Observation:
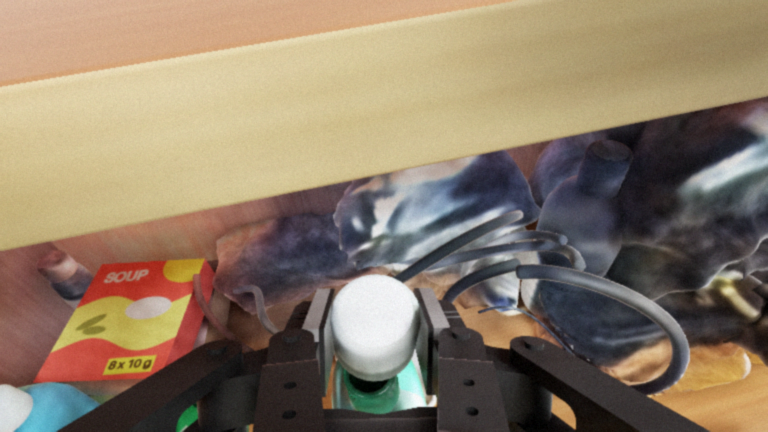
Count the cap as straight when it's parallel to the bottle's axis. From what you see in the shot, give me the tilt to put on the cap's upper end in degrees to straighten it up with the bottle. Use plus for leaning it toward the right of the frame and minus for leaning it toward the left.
-5°
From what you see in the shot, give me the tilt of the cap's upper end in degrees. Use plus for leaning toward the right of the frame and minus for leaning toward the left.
5°
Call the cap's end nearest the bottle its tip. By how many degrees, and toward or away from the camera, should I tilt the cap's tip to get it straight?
7 degrees, toward the camera.
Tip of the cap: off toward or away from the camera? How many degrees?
Away, 7°
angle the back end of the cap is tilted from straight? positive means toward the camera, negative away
+7°
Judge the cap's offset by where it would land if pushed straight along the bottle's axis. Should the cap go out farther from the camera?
No
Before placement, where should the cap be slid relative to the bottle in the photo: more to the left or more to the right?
It should be slid more to the left.
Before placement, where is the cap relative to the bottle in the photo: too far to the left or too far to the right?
It's too far to the right.
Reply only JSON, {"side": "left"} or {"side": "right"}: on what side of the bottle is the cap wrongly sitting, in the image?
{"side": "right"}
